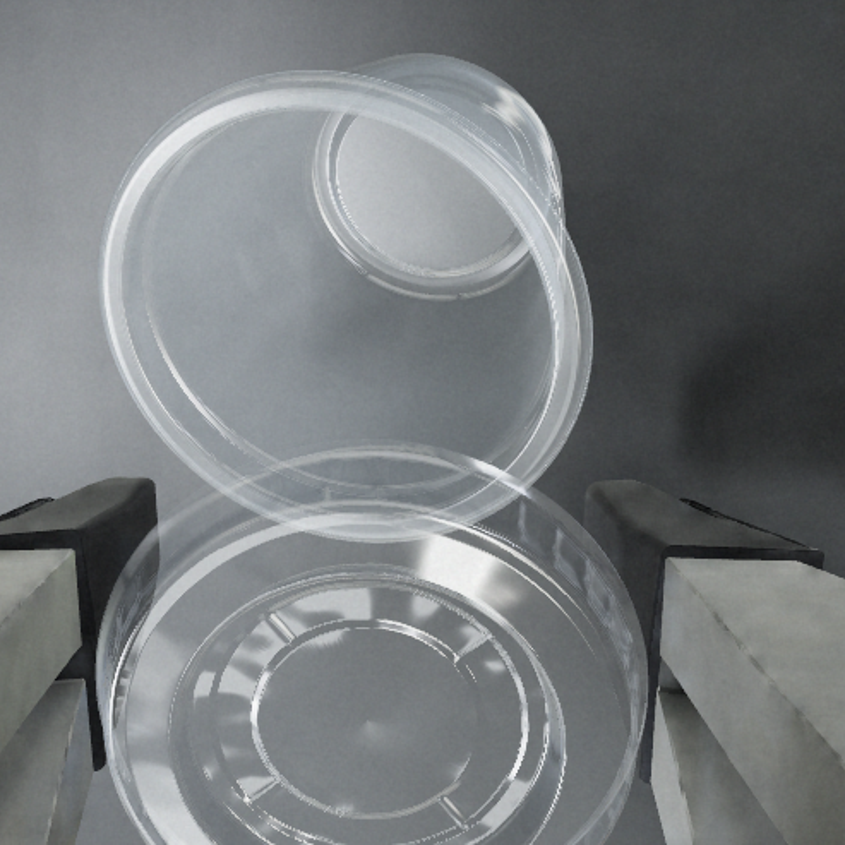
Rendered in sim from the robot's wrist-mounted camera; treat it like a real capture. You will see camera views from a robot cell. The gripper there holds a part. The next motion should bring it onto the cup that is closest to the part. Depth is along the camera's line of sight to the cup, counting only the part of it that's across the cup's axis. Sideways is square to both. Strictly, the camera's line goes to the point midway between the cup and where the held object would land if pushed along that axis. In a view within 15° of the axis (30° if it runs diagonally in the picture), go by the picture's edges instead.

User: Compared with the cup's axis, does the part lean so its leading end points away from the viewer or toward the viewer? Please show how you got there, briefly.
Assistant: Leading end at (368, 688)
10 mm back along its center line: (367, 764)
If it were straight, that would be at (333, 767)
The difference has a component of 16.6 px toward the viewer
At about 9.35 px/mm, that's 16.6 / 9.35 = 1.8 mm
Its tail end leans asin(1.8 / 10) = 10° that way, so its leading end points away from the viewer
Answer: away

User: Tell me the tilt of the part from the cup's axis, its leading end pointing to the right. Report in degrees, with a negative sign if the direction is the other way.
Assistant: -12

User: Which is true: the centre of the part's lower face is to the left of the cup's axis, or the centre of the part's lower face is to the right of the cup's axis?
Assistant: right

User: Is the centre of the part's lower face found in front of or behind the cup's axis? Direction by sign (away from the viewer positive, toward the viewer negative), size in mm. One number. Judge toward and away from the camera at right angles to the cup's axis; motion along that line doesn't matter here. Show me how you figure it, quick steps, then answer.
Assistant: Leading end at (368, 688), cup at (328, 323)
Gap along the axis ≈ 7.9 mm
Pushed straight on, it lands at (392, 633)
Its miss has a component of 236.4 px away from the viewer
Scale that way ≈ 9.42 px/mm
Offset = 236.4 / 9.42 = 25.1 mm
Answer: 25.1
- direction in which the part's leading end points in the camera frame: [0.07, -0.30, 0.95]
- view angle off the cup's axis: 32°
